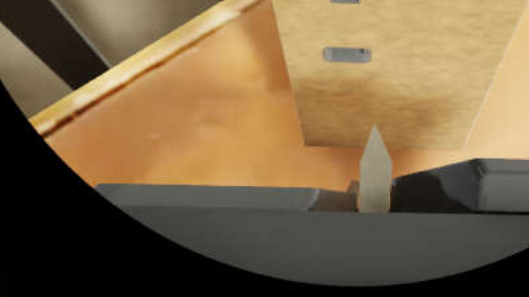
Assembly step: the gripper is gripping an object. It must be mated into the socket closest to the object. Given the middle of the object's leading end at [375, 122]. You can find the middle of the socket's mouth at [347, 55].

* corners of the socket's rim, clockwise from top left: [325, 47], [368, 49], [368, 62], [326, 60]
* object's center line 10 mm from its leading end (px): [373, 172]
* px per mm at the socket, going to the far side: 2.1
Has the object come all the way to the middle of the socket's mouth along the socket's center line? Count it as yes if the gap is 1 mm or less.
no
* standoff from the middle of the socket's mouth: 13 mm
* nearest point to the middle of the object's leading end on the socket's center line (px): [344, 116]
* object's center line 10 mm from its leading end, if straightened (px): [373, 172]
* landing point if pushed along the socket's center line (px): [377, 62]
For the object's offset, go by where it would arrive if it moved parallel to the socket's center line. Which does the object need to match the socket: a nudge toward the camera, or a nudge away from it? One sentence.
It needs a nudge toward the camera.
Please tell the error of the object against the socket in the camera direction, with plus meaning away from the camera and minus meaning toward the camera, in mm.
+3 mm
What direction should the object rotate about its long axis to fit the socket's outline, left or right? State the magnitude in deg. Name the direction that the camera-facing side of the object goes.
3° right
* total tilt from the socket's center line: 0°
